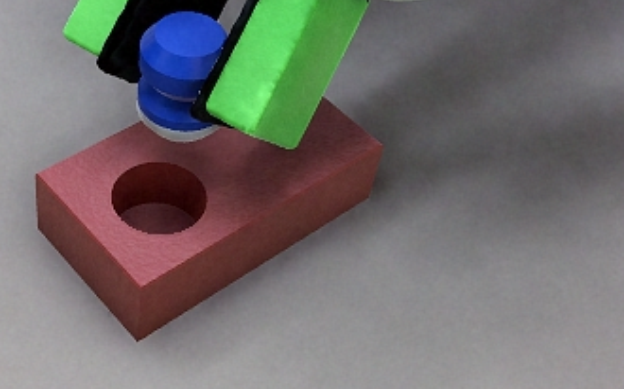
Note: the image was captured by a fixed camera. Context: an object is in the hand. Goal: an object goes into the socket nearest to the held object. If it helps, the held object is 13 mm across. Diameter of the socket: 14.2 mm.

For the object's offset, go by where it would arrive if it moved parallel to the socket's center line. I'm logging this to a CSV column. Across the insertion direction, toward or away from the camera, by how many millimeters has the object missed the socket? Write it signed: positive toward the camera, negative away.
-5.9

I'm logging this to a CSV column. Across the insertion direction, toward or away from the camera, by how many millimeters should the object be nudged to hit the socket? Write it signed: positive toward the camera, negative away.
5.9

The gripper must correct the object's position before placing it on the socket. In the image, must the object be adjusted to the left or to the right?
To the left

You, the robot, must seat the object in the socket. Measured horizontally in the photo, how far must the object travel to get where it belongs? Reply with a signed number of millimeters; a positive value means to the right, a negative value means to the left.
-2.2 mm

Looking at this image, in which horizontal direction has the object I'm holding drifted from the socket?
To the right.
